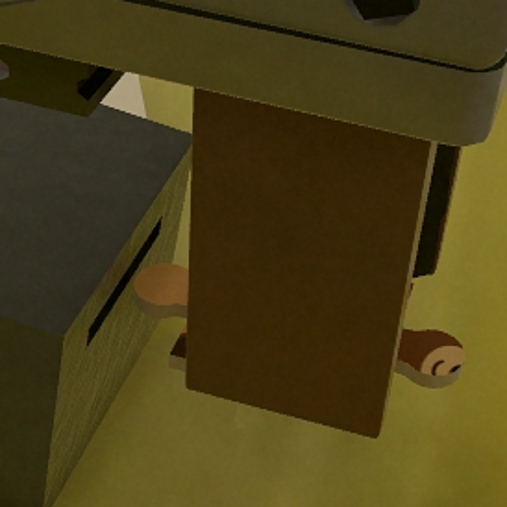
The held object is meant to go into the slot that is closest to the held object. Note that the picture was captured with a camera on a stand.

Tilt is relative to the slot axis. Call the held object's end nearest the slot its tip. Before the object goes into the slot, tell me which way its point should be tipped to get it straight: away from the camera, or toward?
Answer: Toward

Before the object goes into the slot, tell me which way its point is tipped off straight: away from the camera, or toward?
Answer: Away

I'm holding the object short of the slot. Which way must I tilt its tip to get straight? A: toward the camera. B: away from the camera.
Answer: A

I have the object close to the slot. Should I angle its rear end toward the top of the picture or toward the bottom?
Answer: Bottom
